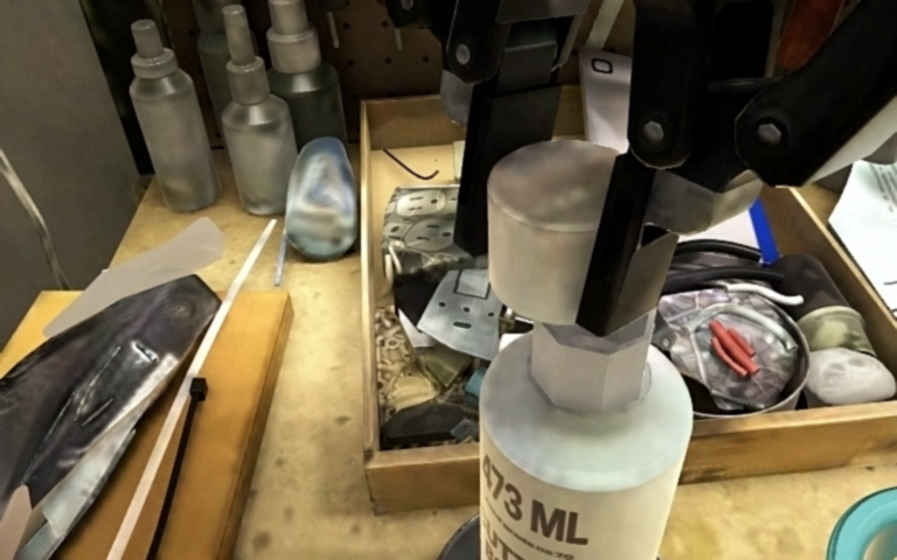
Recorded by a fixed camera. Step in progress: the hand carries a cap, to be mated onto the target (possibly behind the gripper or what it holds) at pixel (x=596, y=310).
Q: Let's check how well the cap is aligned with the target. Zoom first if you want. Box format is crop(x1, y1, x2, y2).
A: crop(410, 90, 740, 420)
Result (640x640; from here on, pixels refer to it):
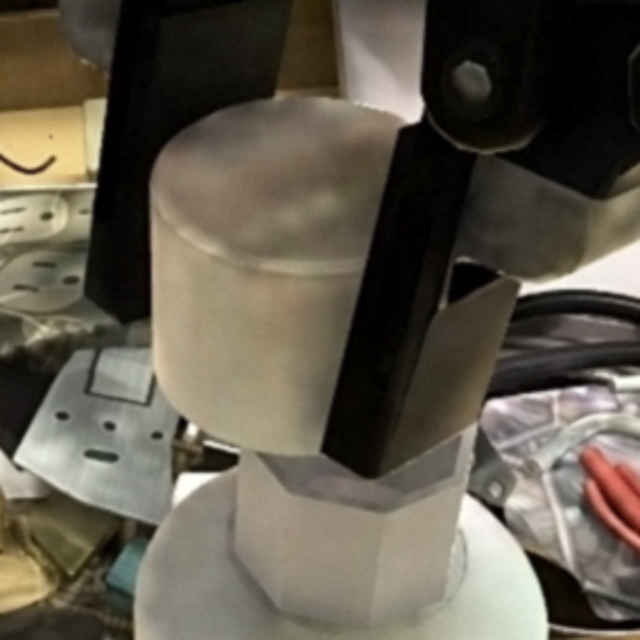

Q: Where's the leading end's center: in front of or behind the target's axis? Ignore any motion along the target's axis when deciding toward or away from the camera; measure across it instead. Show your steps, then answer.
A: Leading end at [293, 360], target at [360, 427]
Gap along the axis ≈ 4.1 mm
Pushed straight on, it lands at [291, 386]
Its miss has a component of 33.1 px away from the viewer
Scale that way ≈ 5.81 px/mm
Offset = 33.1 / 5.81 = 5.7 mm
Answer: behind

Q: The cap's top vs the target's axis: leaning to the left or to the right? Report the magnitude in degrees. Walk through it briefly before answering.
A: Leading end at [293, 360]
20 mm back along its center line: [303, 217]
If it were straight, that would be at [306, 217]
The difference has a component of 3.0 px to the left
At about 9.51 px/mm, that's 3.0 / 9.51 = 0.3 mm
Its top leans asin(0.3 / 20) = 1° that way, so its leading end points to the right
Answer: 1° left
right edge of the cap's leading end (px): [437, 373]
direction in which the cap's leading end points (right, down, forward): [0.05, 0.76, 0.65]
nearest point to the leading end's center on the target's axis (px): [363, 400]
